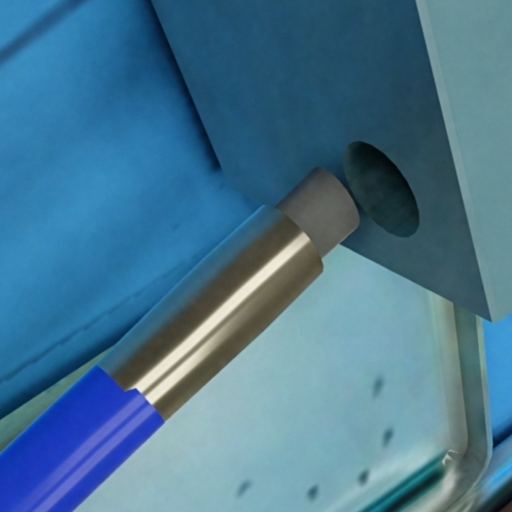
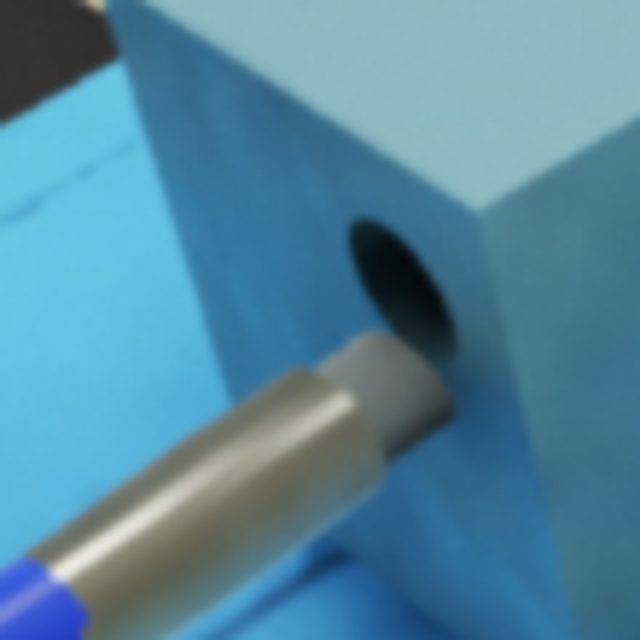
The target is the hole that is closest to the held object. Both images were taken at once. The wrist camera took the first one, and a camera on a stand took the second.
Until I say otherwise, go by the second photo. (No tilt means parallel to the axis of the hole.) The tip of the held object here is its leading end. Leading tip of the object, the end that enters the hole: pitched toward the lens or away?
Away
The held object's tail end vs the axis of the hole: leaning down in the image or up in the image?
Down
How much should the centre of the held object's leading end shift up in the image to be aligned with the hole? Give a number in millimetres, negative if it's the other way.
4.5
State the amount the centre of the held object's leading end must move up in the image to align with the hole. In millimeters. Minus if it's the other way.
4.5
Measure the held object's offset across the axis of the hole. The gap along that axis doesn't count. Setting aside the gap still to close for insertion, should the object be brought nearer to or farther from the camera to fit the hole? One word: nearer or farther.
nearer
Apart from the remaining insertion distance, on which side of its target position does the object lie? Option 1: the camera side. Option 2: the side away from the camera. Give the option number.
2
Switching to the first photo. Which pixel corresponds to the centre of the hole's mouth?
(379, 190)
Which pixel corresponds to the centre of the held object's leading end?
(335, 198)
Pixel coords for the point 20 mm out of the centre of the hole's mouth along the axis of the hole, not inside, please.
(211, 318)
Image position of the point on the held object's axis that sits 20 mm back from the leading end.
(186, 339)
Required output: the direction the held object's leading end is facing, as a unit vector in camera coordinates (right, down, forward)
[0.73, -0.68, 0.08]
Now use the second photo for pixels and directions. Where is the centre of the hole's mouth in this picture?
(402, 292)
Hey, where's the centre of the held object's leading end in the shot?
(407, 377)
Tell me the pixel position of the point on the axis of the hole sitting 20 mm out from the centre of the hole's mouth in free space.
(126, 456)
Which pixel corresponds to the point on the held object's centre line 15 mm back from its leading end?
(221, 508)
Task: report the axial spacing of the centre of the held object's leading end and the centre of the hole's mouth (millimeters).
1.8
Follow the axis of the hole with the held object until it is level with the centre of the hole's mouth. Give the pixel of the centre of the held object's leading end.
(431, 363)
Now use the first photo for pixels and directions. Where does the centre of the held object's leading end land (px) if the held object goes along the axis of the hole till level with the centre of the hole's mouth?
(350, 187)
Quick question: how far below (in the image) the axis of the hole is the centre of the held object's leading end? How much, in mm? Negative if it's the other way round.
-1.9
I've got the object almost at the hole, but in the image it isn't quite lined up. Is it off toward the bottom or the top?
top
